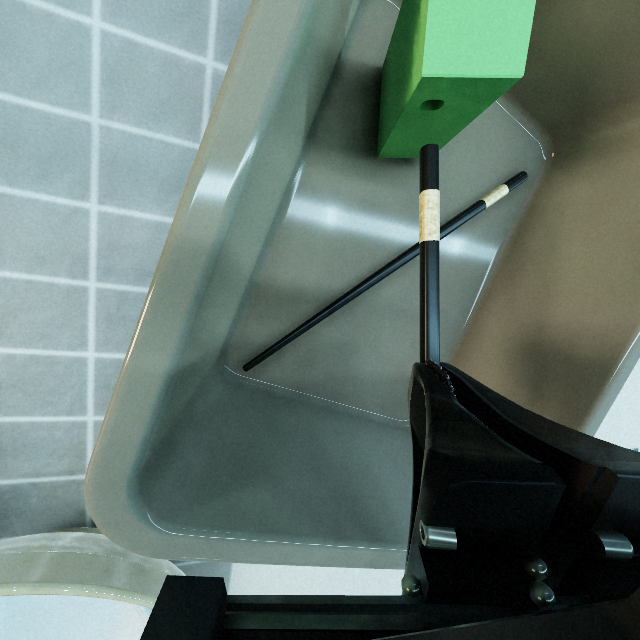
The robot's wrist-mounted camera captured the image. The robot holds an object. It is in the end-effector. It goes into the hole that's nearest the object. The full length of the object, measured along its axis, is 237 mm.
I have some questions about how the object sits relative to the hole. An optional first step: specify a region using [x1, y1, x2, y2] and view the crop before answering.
[340, 50, 500, 210]
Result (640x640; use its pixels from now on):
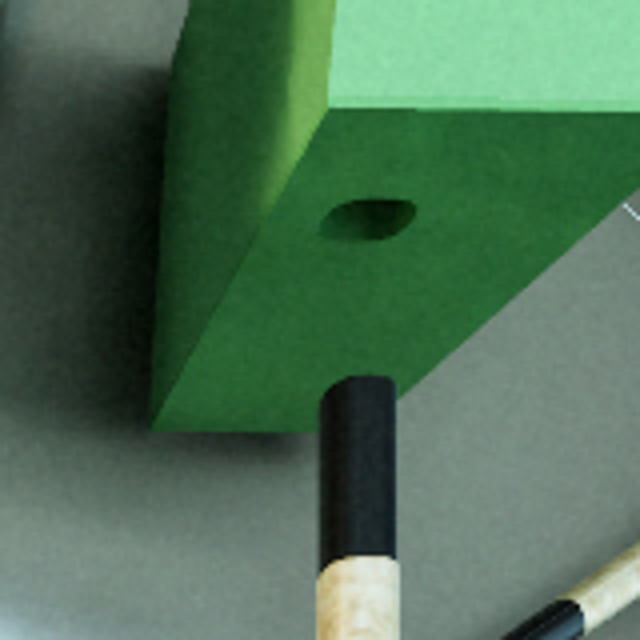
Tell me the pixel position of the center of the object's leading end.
(356, 390)
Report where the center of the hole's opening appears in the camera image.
(366, 221)
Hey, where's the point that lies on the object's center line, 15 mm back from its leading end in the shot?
(356, 535)
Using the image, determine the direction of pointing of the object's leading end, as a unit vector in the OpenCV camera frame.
[0.00, -1.00, 0.00]
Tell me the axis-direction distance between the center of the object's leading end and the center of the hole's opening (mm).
13.4 mm
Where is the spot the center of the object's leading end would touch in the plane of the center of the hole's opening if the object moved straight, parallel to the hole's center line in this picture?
(371, 243)
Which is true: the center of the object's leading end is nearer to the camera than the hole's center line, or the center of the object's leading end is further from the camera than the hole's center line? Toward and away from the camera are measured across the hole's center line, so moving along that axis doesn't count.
Further
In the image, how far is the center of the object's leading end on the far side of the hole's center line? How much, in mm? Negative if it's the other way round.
+4.8
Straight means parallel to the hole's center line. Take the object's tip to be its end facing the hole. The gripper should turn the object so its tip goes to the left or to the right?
So the tip goes to the right.
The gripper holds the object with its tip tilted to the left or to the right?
The tip is tilted to the left.
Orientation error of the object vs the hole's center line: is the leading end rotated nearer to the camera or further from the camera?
Further
